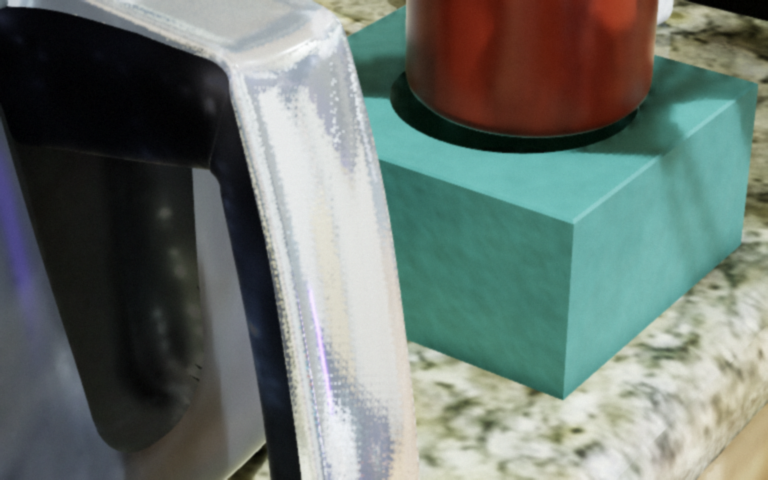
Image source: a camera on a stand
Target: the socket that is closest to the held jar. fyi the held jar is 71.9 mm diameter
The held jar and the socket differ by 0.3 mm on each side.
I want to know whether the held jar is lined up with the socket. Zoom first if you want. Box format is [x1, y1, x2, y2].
[300, 0, 740, 440]
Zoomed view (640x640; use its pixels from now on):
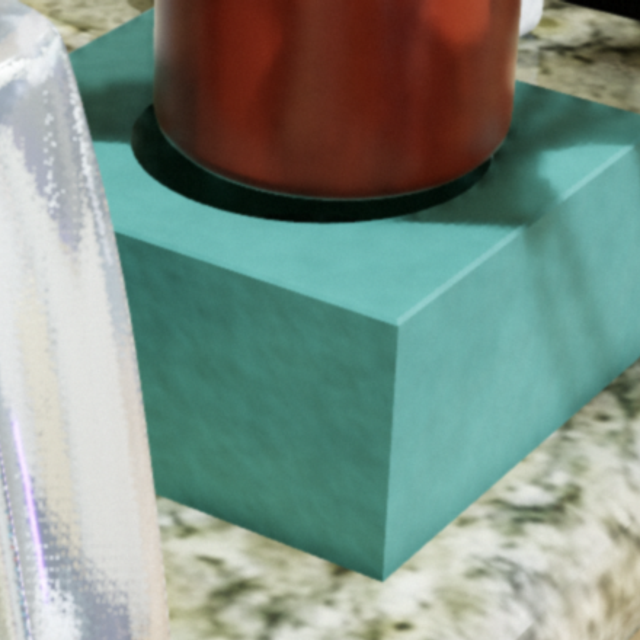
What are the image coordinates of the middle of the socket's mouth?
(311, 141)
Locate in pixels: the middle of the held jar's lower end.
(331, 125)
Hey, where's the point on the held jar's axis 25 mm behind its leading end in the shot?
(336, 11)
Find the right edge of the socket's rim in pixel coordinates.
(493, 148)
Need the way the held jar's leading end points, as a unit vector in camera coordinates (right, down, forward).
[-0.01, 0.86, 0.52]
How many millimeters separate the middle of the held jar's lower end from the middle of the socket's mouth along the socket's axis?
1 mm
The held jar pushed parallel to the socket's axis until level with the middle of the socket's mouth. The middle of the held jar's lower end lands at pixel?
(330, 131)
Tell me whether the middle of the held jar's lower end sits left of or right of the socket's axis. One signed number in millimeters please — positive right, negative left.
+4
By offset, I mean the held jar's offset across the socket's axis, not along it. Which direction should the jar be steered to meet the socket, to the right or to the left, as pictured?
It should be steered to the left.
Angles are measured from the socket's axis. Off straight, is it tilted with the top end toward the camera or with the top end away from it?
Top toward
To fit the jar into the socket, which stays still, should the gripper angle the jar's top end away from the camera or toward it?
Angle the top end 2 degrees away from the camera.
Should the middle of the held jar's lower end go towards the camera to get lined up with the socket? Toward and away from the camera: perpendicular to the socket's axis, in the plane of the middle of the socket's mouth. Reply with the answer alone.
yes
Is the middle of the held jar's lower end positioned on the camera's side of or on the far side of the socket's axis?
far side
